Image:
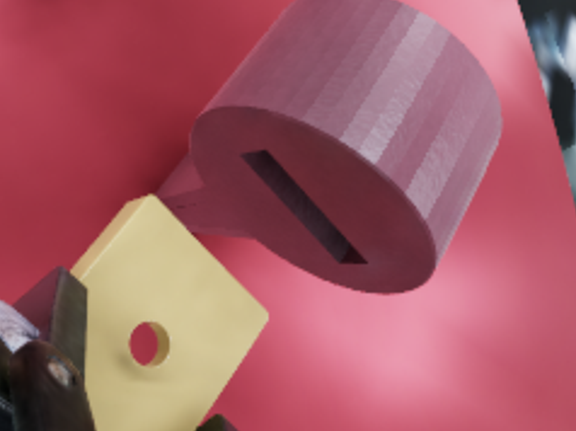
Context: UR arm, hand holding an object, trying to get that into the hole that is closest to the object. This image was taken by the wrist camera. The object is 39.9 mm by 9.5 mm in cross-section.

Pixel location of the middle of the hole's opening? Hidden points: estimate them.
[305, 210]
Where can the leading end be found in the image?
[201, 258]
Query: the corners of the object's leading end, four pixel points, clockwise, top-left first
[129, 198], [151, 191], [272, 315], [246, 317]
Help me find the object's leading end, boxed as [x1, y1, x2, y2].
[129, 191, 272, 317]
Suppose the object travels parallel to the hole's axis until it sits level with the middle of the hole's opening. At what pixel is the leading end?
[269, 166]
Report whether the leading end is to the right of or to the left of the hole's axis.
Left
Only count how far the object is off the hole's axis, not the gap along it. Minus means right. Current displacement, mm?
13.1 mm
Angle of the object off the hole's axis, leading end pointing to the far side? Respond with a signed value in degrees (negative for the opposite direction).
7
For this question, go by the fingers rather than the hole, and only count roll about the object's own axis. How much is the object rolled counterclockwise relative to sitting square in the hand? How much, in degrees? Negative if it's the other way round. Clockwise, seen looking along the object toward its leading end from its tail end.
-1
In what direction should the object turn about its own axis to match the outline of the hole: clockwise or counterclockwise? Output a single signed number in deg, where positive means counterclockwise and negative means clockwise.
-3
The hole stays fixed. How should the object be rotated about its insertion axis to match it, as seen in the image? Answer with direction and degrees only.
clockwise 3 degrees
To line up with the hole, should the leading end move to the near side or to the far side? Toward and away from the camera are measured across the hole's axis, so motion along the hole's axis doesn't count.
Far side
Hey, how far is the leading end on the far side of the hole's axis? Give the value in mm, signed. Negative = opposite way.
-8.5
